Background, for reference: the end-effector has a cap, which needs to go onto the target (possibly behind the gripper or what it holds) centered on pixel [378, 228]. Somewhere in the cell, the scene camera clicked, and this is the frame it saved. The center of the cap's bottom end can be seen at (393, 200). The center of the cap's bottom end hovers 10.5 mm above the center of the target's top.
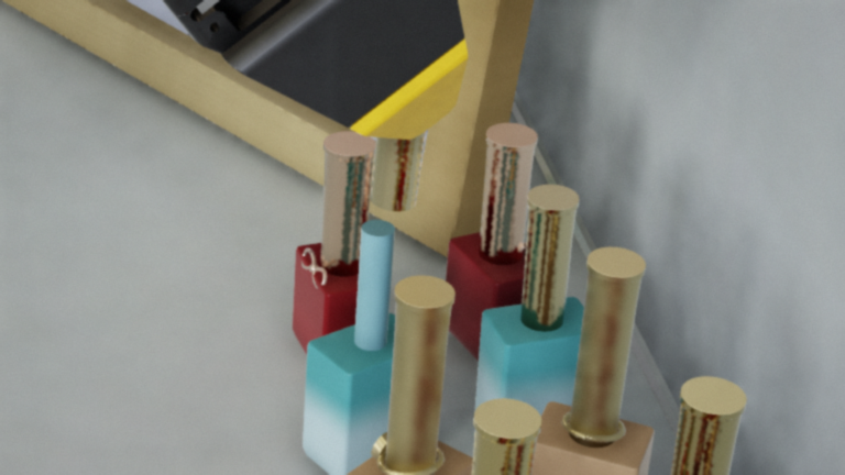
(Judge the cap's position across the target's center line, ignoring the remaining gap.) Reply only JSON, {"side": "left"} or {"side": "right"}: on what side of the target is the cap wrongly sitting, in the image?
{"side": "right"}
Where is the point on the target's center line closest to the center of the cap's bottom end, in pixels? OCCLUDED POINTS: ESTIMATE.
(380, 194)
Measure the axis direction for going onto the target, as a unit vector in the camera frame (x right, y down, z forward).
[-0.07, 0.86, 0.50]
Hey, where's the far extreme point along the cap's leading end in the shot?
(393, 190)
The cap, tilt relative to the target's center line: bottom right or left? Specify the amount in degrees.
Left, 2°
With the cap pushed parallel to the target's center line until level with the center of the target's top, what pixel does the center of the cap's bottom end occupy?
(390, 234)
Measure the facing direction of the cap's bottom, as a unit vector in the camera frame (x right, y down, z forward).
[-0.11, 0.88, 0.47]
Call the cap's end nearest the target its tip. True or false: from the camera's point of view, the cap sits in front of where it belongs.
True
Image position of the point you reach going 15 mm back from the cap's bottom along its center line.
(399, 151)
